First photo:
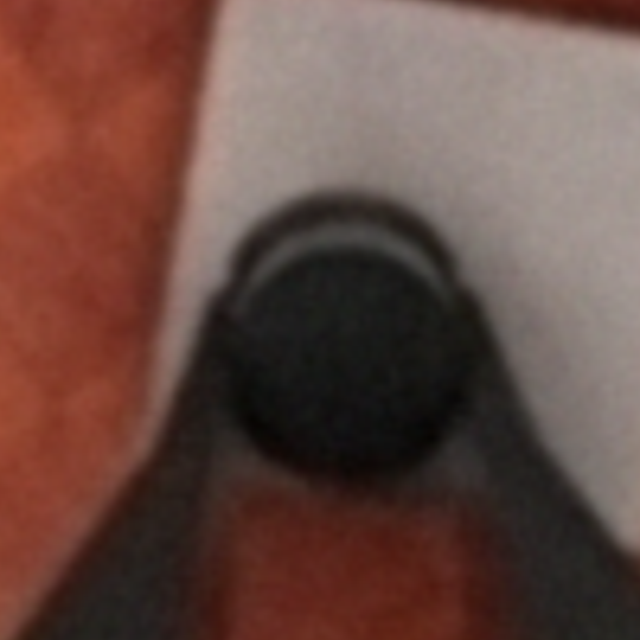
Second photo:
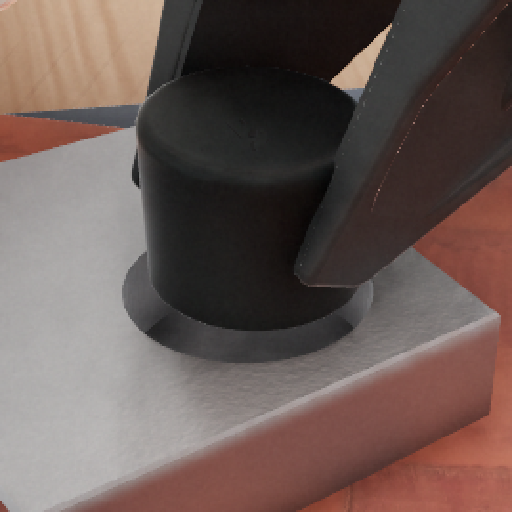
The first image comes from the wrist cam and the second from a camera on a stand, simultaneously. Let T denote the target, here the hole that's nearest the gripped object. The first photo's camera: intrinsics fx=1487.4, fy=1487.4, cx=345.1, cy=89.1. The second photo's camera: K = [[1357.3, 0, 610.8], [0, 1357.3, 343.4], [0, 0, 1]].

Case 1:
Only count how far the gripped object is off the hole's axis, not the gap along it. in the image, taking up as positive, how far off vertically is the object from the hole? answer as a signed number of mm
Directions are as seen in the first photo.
-1.9 mm
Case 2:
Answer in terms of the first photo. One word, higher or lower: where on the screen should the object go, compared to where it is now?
higher
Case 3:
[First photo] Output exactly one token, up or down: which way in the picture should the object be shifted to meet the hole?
up
